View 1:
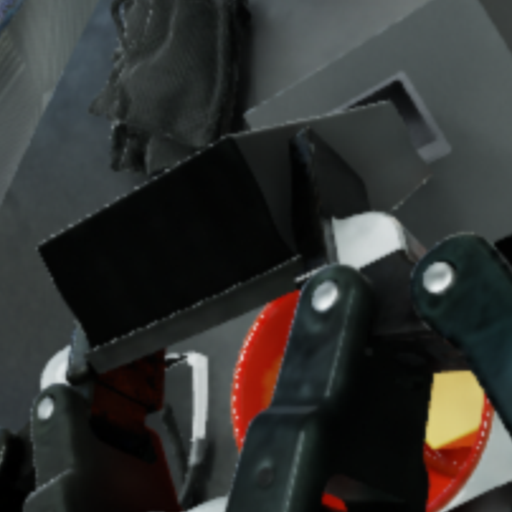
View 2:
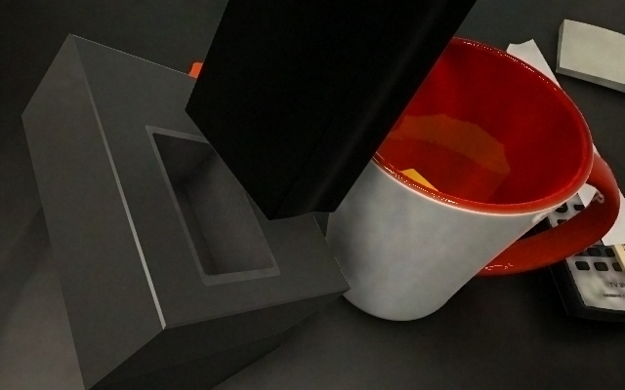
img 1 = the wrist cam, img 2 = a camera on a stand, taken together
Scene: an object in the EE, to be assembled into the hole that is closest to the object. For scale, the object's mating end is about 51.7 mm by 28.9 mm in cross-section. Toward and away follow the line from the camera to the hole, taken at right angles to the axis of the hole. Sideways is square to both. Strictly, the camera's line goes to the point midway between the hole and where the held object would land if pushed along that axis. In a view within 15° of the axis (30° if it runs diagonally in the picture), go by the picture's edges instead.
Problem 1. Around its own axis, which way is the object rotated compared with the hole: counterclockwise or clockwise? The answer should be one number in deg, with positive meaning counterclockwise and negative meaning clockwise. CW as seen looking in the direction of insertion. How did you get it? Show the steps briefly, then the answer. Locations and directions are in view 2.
Across its leading end, its midline runs from (218, 115) to (304, 218)
Matched to the hole, that would run from (220, 115) to (303, 218)
So it's rolled about 1° counterclockwise
=> 1

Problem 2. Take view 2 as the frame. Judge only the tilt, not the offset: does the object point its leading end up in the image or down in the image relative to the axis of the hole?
Down

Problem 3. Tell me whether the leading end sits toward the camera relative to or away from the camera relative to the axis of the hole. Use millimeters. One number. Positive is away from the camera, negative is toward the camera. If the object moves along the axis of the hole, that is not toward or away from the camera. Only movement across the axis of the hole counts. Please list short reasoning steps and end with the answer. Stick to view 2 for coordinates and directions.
View 2: leading end at (257, 162), hole at (214, 201)
View 1: leading end at (347, 172), hole at (362, 145)
Let g be the gap along the axis, d the offset away from view 2's camera, and s the offset downward in view 2
s ≈ 0.7 mm
In view 2 it looks 18.1 mm out along the axis: 0.8 g + 0.61 d = 18.1
In view 1 it looks 3.3 mm across the axis (down is positive): 0.93 d + 0.36 s = 3.3
Solving: g = 20.1 mm, d = 3.3 mm
=> 3.3

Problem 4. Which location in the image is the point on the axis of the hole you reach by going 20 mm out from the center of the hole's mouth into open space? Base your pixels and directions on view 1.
(340, 166)

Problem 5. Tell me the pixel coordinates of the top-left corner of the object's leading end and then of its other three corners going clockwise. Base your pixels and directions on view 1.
(266, 170), (391, 98), (434, 173), (305, 242)

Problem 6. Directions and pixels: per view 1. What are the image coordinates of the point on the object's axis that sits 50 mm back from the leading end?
(297, 198)

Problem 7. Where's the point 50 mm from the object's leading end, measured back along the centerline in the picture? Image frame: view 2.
(336, 13)

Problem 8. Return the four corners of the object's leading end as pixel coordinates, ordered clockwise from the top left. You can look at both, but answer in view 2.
(181, 111), (250, 118), (335, 214), (267, 223)

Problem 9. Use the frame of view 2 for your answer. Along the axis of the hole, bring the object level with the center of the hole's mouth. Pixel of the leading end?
(220, 198)

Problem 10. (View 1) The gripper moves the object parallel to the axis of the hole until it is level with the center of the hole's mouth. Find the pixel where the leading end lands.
(369, 151)
